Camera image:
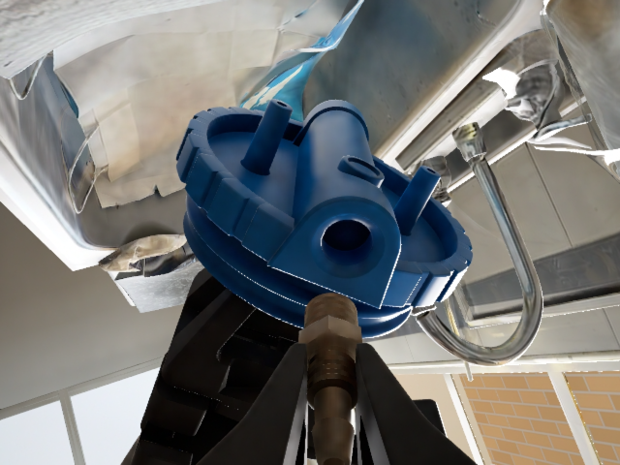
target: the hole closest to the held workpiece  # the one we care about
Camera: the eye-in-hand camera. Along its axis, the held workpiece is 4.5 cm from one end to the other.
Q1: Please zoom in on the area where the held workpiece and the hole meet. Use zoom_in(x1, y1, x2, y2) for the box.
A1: zoom_in(190, 145, 510, 465)
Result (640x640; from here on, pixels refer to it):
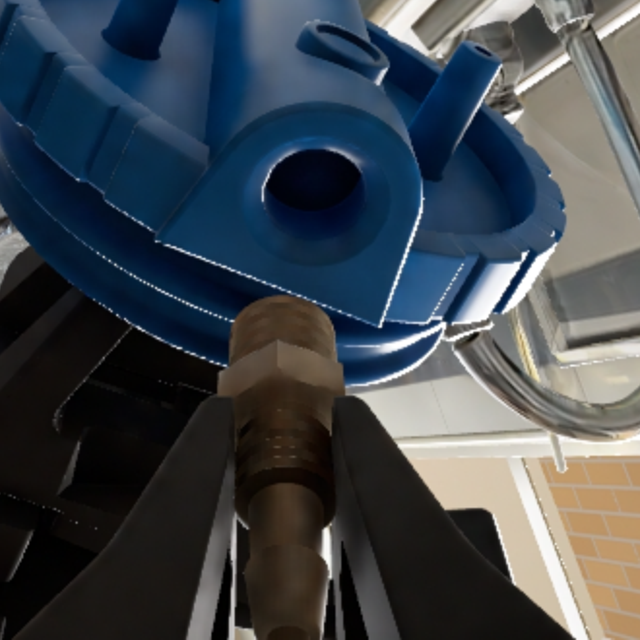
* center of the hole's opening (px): [315, 203]
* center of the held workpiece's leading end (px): [282, 335]
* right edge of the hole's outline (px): [382, 198]
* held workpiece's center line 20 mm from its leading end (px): [284, 446]
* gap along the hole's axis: 9.7 mm
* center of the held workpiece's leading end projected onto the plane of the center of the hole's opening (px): [280, 292]
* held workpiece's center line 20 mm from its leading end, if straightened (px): [286, 442]
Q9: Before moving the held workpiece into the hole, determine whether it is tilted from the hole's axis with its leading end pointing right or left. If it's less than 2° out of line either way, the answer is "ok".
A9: ok
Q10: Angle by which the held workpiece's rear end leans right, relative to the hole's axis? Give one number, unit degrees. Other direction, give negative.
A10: -1
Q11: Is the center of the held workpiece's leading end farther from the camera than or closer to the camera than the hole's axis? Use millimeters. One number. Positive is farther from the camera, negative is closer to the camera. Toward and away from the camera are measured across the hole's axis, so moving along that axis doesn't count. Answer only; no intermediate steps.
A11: +13.5
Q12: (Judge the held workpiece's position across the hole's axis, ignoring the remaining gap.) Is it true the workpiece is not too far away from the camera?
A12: No
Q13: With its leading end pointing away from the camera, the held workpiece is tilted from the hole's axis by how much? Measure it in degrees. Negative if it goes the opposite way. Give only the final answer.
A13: -2
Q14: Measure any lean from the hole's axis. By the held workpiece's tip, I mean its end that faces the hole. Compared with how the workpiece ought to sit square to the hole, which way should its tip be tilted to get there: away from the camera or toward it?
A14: Away from the camera
